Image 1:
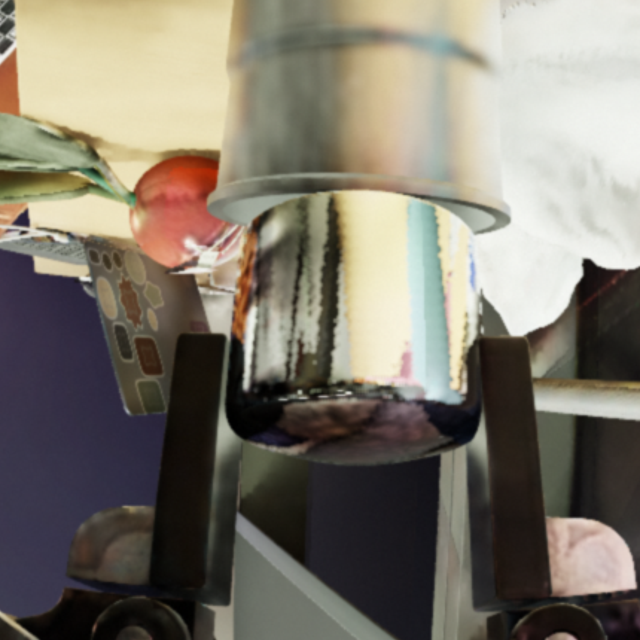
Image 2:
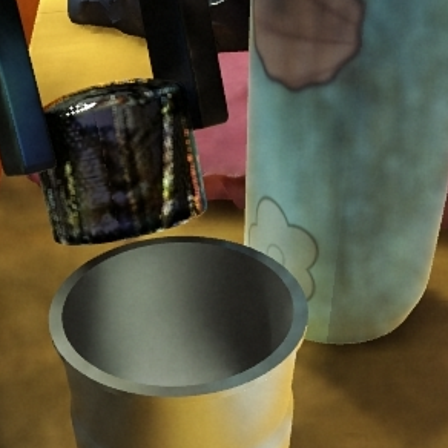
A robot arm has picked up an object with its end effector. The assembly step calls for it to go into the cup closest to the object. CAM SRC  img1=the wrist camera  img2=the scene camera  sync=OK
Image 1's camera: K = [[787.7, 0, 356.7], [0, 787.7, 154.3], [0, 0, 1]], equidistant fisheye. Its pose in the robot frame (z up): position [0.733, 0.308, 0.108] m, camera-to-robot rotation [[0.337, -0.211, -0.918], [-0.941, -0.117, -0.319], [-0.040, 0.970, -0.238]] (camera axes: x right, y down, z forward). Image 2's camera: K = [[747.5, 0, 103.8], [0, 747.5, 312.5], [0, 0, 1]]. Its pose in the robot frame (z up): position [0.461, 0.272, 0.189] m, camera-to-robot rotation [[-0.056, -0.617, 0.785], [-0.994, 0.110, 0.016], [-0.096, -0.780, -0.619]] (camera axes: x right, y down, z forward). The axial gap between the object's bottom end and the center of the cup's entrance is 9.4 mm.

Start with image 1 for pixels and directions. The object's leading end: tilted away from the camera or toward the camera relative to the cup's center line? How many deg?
Away, 22°

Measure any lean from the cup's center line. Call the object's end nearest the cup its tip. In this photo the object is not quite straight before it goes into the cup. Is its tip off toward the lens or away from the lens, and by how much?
Away from the lens, 22°

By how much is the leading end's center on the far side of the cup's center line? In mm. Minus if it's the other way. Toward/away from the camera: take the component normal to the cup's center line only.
-24
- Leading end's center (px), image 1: (358, 251)
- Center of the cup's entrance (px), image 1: (358, 217)
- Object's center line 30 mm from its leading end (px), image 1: (353, 435)
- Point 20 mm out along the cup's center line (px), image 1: (354, 322)
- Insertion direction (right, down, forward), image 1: [0.04, -0.97, 0.24]
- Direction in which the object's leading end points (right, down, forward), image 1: [0.03, -0.81, 0.59]
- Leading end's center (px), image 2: (130, 223)
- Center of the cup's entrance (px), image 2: (175, 307)
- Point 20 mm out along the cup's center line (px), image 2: (172, 232)
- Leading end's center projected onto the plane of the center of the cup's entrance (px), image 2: (133, 256)
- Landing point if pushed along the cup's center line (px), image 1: (360, 193)
